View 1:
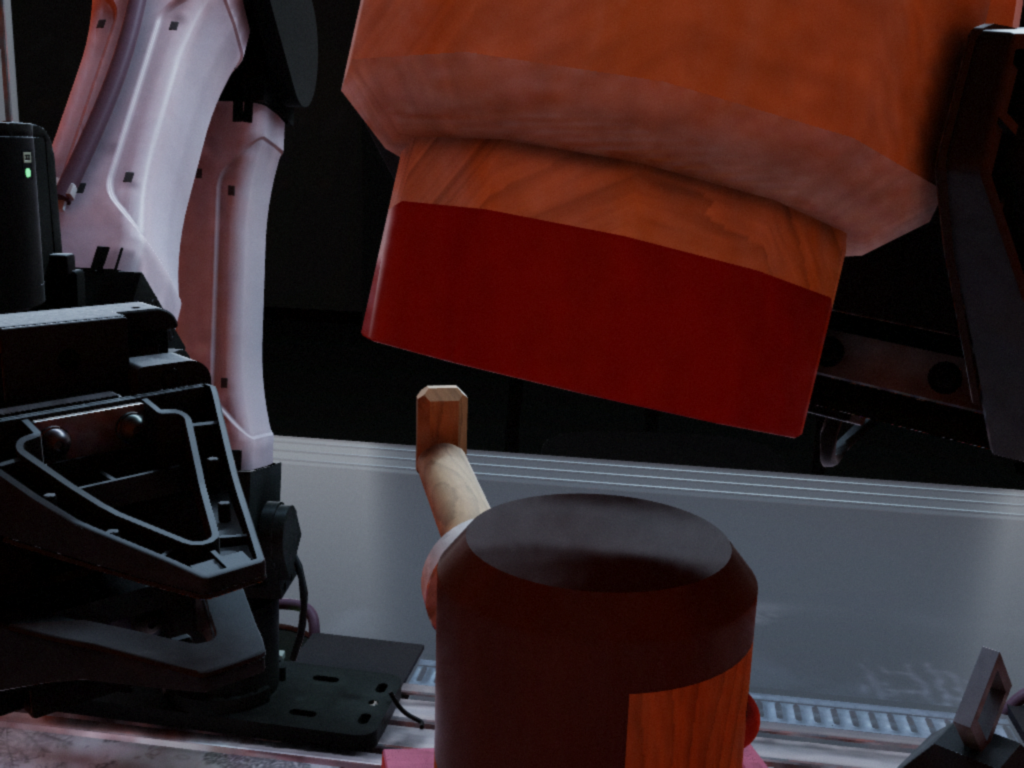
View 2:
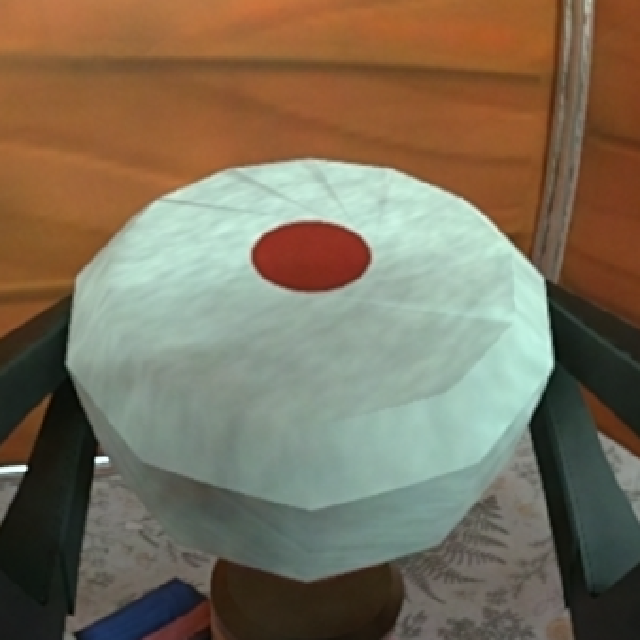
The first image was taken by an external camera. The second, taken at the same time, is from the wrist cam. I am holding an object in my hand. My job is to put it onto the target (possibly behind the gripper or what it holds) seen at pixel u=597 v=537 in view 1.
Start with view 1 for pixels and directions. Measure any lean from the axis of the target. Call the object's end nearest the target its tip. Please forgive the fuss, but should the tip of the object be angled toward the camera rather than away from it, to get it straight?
No
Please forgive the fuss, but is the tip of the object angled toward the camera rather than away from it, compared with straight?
Yes
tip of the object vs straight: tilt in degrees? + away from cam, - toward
-11.9°
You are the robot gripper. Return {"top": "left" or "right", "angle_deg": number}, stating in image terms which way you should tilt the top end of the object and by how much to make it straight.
{"top": "left", "angle_deg": 10.2}
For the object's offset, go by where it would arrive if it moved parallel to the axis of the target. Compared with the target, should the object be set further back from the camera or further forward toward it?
Further back
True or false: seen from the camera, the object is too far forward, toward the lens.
True
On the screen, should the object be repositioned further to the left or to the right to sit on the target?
It should be repositioned further to the right.
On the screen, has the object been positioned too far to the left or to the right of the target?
It has been positioned too far to the left.
